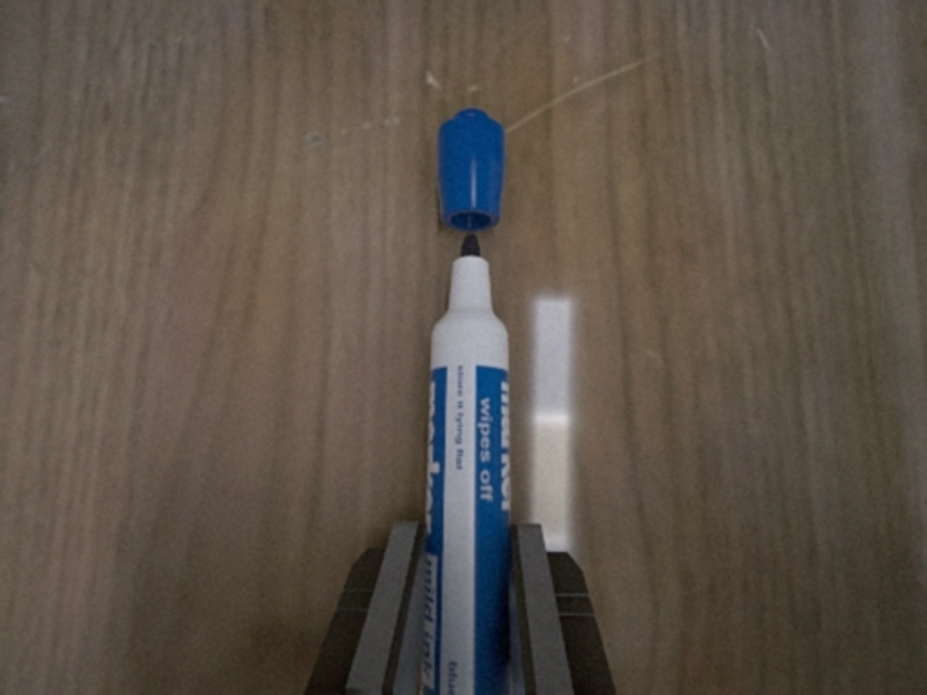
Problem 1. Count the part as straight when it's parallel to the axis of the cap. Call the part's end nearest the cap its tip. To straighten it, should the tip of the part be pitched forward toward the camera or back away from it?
The tip should be pitched forward toward the camera.
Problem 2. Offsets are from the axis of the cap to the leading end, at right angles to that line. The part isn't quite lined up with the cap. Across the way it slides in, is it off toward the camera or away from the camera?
toward
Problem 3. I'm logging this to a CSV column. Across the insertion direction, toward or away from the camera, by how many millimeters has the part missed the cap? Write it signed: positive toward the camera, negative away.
1.8
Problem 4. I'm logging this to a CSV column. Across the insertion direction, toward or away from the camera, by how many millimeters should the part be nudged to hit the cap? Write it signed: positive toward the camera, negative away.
-1.8
